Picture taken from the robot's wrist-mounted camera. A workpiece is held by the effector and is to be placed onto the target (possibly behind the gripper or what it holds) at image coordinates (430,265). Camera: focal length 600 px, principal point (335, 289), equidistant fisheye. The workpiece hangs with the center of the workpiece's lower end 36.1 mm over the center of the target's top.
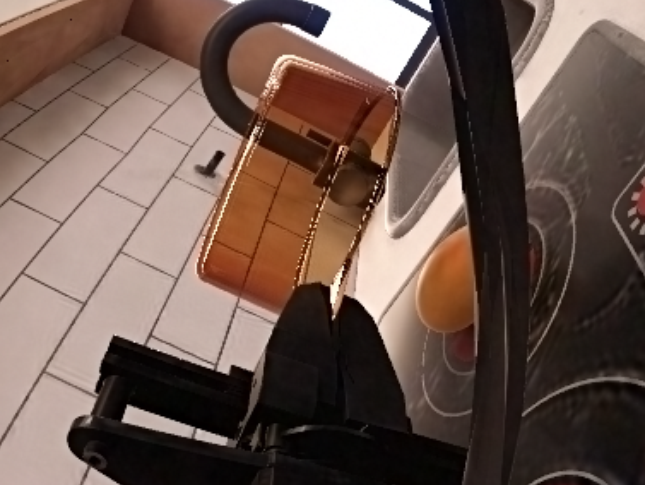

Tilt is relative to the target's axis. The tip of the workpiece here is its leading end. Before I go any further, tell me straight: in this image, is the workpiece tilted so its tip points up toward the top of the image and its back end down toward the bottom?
Yes
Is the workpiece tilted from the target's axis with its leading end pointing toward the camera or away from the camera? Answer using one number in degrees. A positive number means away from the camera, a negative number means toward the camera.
+2
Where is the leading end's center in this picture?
(343, 206)
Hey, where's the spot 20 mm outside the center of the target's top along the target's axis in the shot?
(379, 240)
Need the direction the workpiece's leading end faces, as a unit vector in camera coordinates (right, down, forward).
[0.91, 0.34, 0.23]
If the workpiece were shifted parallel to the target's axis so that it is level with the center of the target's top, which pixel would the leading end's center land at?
(435, 253)
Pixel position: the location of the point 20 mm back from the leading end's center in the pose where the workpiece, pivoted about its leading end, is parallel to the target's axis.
(289, 179)
